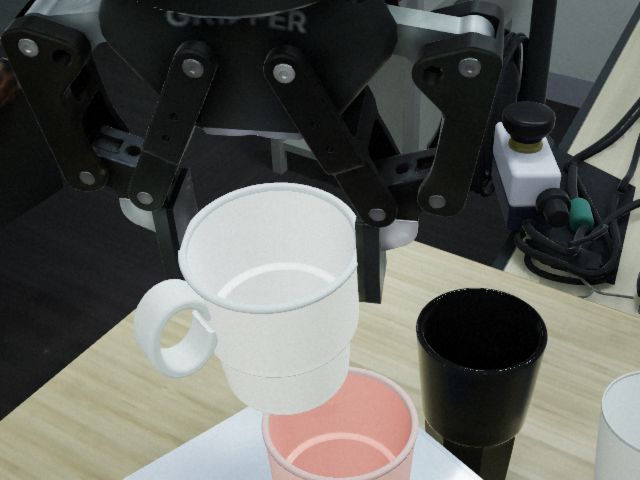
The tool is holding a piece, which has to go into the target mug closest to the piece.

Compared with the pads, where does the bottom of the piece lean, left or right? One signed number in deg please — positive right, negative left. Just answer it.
1

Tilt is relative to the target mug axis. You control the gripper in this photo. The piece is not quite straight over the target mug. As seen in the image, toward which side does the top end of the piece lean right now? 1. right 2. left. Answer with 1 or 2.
2

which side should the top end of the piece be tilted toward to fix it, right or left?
right

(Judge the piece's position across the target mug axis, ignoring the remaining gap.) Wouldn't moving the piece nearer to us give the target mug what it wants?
Yes

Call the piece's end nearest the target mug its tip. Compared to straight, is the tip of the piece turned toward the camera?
No

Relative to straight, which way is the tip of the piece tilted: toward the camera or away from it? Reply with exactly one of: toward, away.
away

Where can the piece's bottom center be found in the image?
(287, 367)

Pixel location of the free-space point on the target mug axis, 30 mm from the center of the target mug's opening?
(338, 365)

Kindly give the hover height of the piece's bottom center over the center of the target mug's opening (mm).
28 mm

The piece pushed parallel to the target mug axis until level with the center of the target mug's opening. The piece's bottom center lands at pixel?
(291, 417)

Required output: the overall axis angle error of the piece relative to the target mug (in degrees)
7 deg
